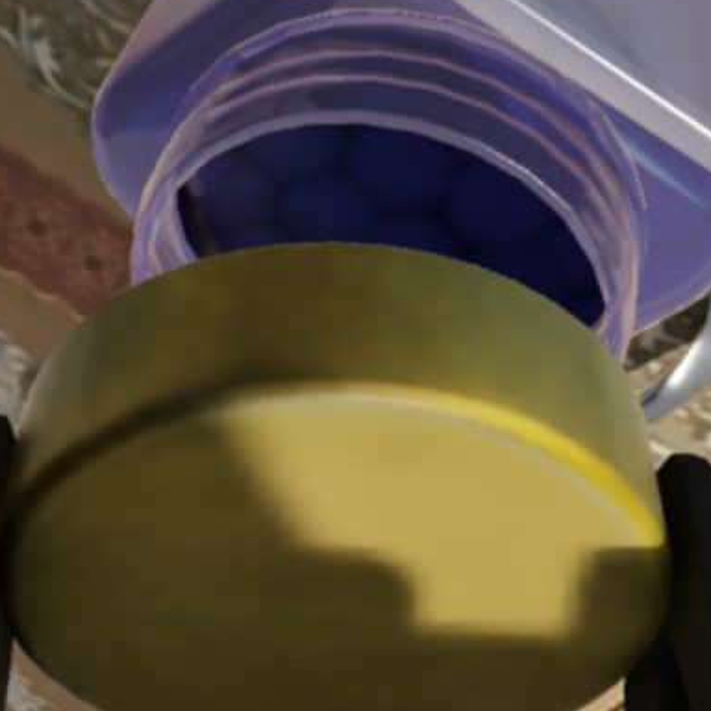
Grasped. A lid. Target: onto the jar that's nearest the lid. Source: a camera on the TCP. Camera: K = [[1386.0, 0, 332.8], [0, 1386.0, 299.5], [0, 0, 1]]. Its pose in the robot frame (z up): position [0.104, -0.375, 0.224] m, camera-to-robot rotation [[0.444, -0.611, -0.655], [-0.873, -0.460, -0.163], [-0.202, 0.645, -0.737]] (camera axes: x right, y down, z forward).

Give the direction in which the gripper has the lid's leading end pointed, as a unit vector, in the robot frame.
[-0.03, 0.19, -0.98]
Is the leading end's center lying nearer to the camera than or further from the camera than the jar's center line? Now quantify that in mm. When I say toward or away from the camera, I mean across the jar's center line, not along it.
0.3 mm nearer
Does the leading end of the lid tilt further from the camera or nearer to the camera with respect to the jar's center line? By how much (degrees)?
2° nearer
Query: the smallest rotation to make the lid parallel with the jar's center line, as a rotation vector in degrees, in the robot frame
[-11, -2, 0]
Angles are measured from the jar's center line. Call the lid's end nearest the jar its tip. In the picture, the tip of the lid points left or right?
left
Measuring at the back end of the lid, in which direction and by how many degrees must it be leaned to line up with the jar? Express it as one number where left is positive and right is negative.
+11°
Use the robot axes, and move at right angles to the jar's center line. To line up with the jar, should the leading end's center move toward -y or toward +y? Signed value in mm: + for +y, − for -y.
0.3
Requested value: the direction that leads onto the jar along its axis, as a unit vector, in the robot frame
[0.00, 0.00, -1.00]
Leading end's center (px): x=333, y=468
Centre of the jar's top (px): x=369, y=322
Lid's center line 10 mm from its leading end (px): x=331, y=559
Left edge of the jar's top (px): x=128, y=255
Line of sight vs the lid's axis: 52°
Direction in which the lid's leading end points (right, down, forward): [0.02, -0.70, 0.71]
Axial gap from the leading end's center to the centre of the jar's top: 20.8 mm
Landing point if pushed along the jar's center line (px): x=374, y=321
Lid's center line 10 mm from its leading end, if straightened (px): x=310, y=553
